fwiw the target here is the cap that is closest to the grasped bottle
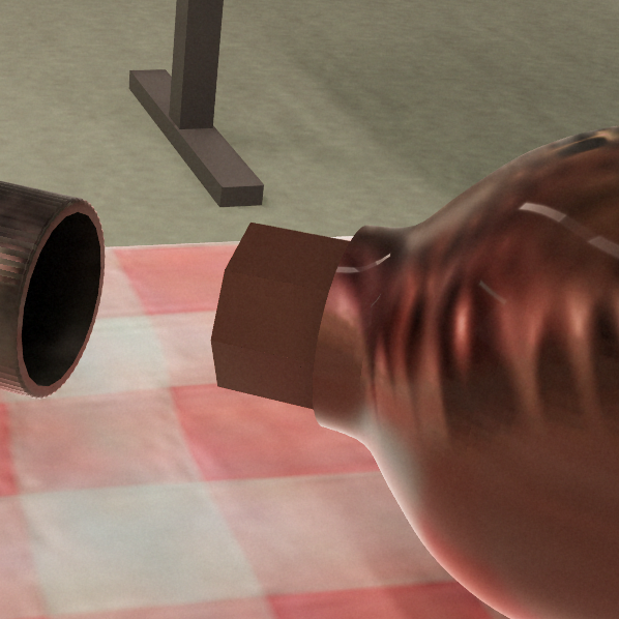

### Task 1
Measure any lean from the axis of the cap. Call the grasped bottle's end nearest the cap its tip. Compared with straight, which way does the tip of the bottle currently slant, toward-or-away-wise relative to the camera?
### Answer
Away from the camera
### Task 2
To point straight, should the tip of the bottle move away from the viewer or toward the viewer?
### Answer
toward
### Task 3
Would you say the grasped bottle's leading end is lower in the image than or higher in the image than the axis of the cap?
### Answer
higher
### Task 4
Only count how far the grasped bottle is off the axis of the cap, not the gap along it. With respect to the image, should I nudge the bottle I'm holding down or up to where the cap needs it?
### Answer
down
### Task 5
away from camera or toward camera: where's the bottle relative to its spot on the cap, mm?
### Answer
toward camera, 1.0 mm
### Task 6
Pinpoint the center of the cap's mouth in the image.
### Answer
[62, 300]
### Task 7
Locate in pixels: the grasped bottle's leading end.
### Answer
[244, 305]
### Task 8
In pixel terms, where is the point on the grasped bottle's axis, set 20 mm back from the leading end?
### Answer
[390, 335]
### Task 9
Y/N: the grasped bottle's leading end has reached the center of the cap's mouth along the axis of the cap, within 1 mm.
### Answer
no
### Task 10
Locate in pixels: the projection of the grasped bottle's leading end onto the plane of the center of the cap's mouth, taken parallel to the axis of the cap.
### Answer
[68, 264]
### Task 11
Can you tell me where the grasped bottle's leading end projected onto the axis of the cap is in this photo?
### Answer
[237, 342]
